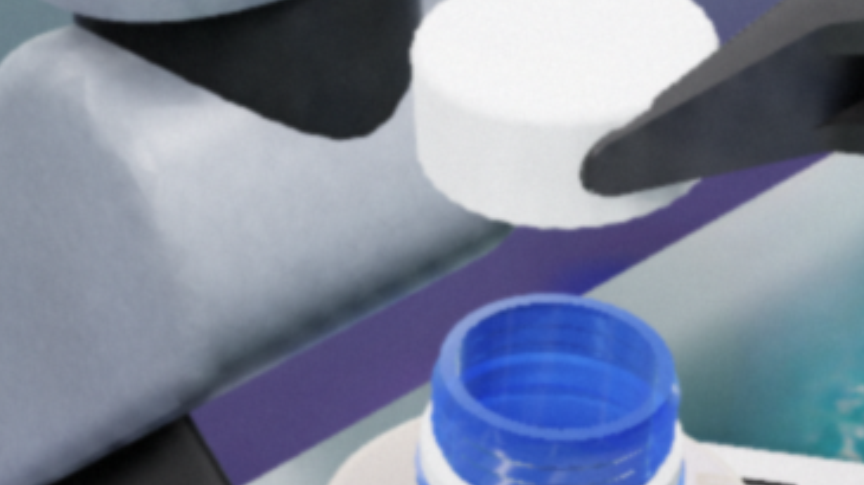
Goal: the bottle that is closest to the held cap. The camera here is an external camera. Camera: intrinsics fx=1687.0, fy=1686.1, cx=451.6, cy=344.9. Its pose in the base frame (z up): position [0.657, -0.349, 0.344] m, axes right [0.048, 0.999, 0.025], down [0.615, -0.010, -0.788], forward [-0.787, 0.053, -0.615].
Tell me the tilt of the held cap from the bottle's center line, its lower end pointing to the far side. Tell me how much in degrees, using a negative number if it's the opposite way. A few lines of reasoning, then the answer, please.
If it were straight, the held cap would be seen about 59° from end-on
It's seen about 57° from end-on
Its back end leans 59 - 57 = 2° to the near side, so its lower end points to the far side
Answer: 2

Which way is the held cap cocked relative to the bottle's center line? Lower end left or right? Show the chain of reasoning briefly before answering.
Lower end at (564, 142)
10 mm back along its center line: (564, 73)
If it were straight, that would be at (569, 71)
The difference has a component of 5.7 px left
At about 8.28 px/mm, that's 5.7 / 8.28 = 0.7 mm
Its back end leans asin(0.7 / 10) = 4° that way, so its lower end points right
Answer: Right

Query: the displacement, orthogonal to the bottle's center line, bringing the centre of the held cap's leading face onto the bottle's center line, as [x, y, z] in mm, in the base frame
[13.3, -0.7, 0.0]

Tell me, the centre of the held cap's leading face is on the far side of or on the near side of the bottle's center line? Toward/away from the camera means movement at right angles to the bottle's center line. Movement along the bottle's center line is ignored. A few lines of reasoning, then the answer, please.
Lower end at (564, 142), bottle at (557, 362)
Gap along the axis ≈ 24.4 mm
Pushed straight on, it lands at (552, 300)
Its miss has a component of 61.6 px to the far side
Scale that way ≈ 4.64 px/mm
Offset = 61.6 / 4.64 = 13.3 mm
Answer: Far side

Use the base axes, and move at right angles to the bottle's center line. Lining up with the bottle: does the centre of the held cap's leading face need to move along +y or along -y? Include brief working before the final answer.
Move right ≈ 1.2 mm, along [0.14, 0.99, 0.00]
Move to the far side ≈ -13.3 mm, along [-0.99, 0.14, 0.00]
y: 1.2 × 0.99 + -13.3 × 0.14 = -0.7 mm
Answer: -y

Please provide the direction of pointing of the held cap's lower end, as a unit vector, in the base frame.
[-0.03, 0.07, -1.00]
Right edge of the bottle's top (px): (676, 371)
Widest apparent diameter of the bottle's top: 233 px
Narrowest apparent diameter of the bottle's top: 144 px
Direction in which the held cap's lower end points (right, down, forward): [0.05, 0.76, 0.64]
